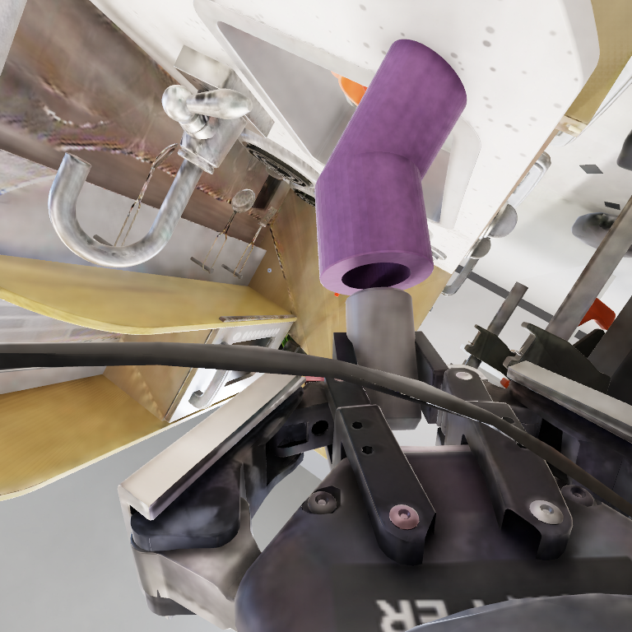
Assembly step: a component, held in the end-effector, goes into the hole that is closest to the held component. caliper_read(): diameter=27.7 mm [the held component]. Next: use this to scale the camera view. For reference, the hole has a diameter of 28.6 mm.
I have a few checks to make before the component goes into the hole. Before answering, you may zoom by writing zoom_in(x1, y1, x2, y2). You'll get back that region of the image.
zoom_in(270, 220, 520, 470)
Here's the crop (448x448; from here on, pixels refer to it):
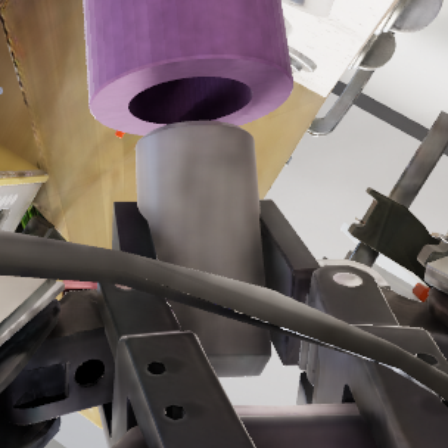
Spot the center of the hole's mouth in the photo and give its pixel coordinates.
(189, 102)
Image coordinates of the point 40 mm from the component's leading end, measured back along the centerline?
(203, 308)
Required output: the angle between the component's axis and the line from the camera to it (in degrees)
72.2 deg
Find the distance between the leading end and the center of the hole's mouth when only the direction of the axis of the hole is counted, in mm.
6.7 mm
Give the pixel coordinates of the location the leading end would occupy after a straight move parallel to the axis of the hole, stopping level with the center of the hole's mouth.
(190, 110)
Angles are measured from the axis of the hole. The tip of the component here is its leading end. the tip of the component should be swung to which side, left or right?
left
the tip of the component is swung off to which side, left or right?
right
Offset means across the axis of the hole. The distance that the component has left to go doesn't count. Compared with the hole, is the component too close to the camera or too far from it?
Too far
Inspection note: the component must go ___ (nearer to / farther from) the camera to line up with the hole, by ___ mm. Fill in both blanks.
Nearer to, 5.2 mm
